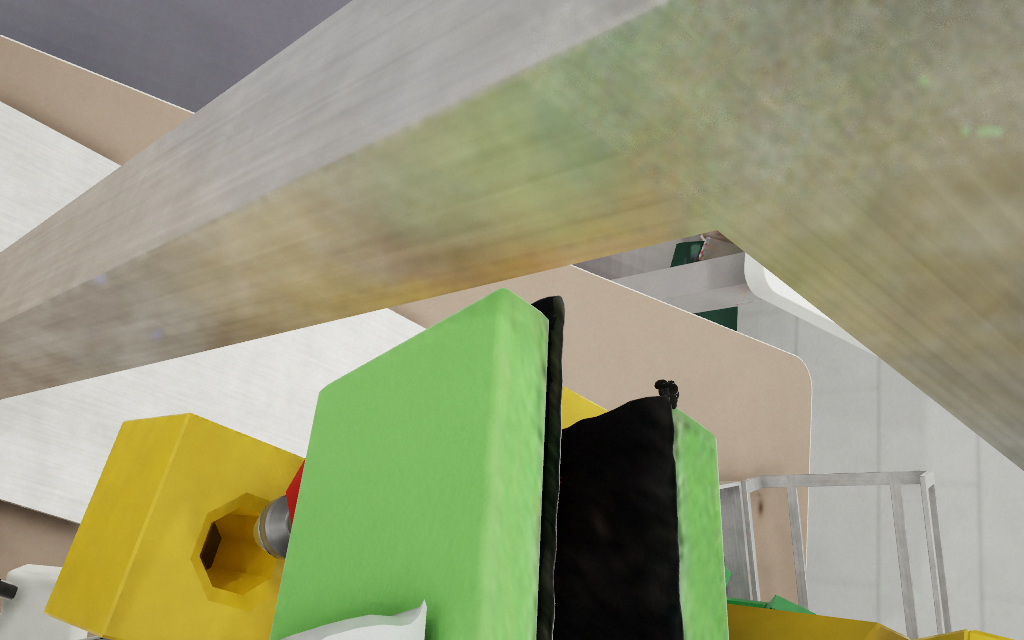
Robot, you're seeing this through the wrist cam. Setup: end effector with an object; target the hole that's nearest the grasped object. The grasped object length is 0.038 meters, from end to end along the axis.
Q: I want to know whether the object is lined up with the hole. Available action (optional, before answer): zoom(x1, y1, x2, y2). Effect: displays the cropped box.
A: zoom(130, 400, 370, 640)
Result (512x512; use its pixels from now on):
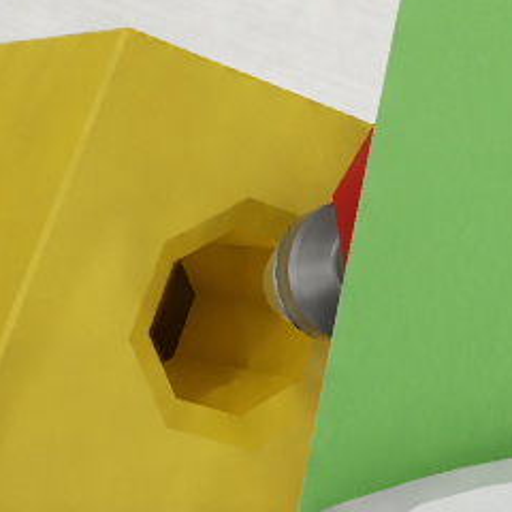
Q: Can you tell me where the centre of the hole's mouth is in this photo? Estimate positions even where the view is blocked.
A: (250, 323)
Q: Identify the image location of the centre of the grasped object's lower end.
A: (292, 282)
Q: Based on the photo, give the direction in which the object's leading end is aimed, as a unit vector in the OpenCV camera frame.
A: [-0.70, 0.27, 0.66]
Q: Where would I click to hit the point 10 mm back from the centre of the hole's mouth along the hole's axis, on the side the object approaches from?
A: (341, 336)
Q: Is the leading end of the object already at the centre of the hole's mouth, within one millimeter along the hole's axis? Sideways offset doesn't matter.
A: yes
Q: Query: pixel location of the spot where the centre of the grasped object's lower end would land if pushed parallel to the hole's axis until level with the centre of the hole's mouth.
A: (285, 281)
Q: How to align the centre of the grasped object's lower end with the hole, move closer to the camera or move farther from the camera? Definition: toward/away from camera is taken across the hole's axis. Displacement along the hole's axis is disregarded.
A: closer
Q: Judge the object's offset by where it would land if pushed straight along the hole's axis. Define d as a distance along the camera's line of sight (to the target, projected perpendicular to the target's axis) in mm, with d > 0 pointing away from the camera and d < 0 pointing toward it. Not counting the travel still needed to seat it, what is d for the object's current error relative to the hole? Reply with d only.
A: 1.5
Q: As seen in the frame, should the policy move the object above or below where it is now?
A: Below
